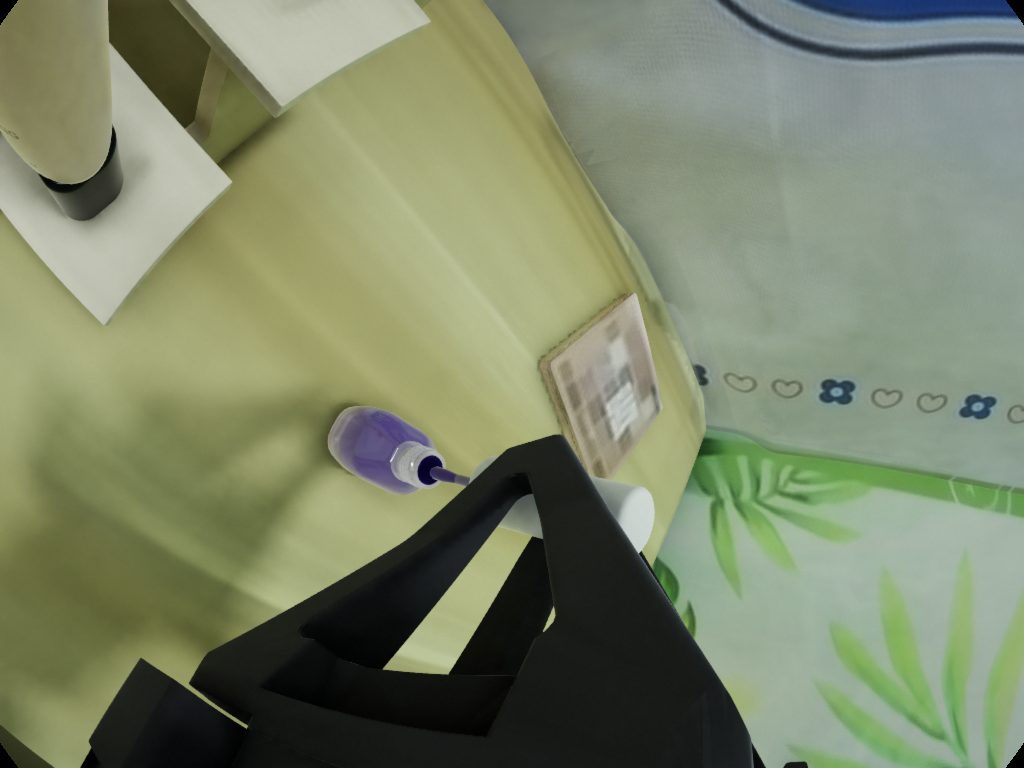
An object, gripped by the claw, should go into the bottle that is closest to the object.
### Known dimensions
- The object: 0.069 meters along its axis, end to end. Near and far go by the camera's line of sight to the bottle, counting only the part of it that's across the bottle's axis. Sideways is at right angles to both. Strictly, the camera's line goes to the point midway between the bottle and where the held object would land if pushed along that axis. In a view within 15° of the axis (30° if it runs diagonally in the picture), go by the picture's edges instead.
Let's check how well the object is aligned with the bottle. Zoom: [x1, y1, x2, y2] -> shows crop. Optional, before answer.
[400, 440, 500, 540]
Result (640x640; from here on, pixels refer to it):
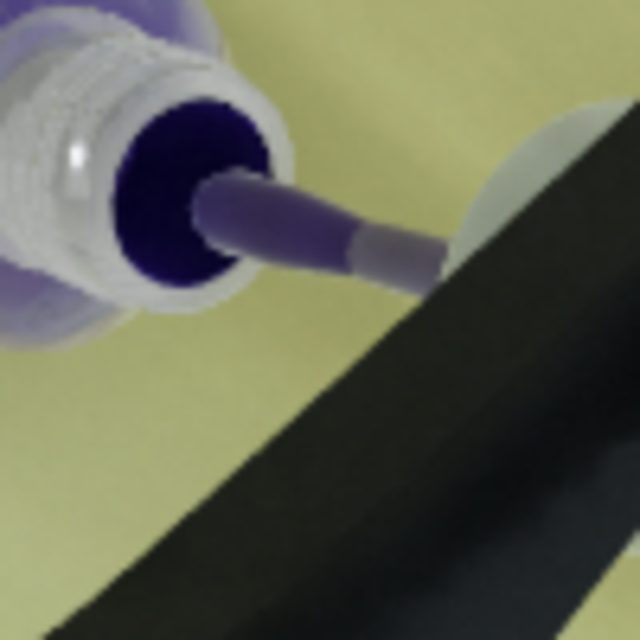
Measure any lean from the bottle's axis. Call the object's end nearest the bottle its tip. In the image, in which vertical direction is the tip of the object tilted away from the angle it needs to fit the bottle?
Down
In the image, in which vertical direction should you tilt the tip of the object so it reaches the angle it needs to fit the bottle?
Up
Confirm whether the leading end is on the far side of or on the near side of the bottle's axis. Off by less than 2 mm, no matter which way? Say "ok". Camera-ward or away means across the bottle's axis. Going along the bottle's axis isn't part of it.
ok
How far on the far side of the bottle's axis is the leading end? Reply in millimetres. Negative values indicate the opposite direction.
-0.2
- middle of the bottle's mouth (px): (195, 194)
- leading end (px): (216, 206)
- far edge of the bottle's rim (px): (265, 223)
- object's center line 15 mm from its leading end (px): (408, 261)
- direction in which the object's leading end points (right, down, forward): [-0.68, 0.00, 0.73]
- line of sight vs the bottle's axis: 36 degrees
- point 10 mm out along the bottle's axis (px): (318, 245)
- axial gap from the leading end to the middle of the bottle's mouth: 2.1 mm
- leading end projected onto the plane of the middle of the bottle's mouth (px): (191, 196)
